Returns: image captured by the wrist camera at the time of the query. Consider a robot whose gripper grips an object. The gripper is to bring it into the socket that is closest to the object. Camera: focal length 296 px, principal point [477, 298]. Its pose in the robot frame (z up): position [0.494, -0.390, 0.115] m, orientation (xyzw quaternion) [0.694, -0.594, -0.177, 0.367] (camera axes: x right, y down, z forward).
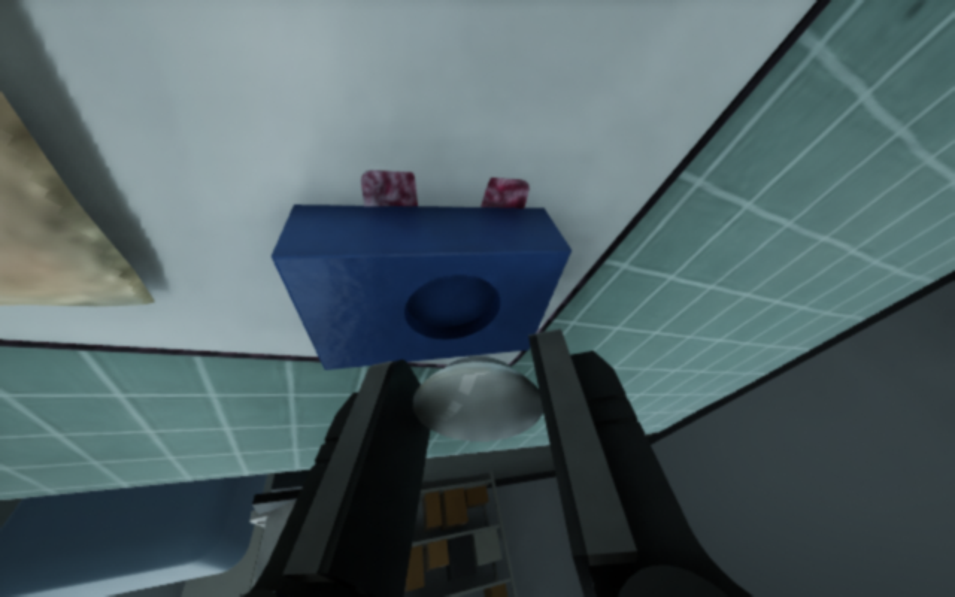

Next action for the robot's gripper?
Tilt the object's rear end 10.9° right and 8.4° to the far side, pivoting on its leading end. Move the object 3 mm left and 13 mm to the far side. Then guide it straight in.
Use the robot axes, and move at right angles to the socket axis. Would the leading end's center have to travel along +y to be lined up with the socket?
No
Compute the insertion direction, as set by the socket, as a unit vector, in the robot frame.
[0.00, 0.00, -1.00]
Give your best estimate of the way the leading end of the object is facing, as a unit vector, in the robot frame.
[-0.08, -0.22, -0.97]
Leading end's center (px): [478, 381]
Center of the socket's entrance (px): [453, 310]
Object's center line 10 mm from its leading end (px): [478, 421]
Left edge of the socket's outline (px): [406, 320]
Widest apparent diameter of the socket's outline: 97 px
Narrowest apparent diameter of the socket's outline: 63 px
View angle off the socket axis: 49.4°
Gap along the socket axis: 35 mm
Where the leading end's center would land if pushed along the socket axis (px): [457, 283]
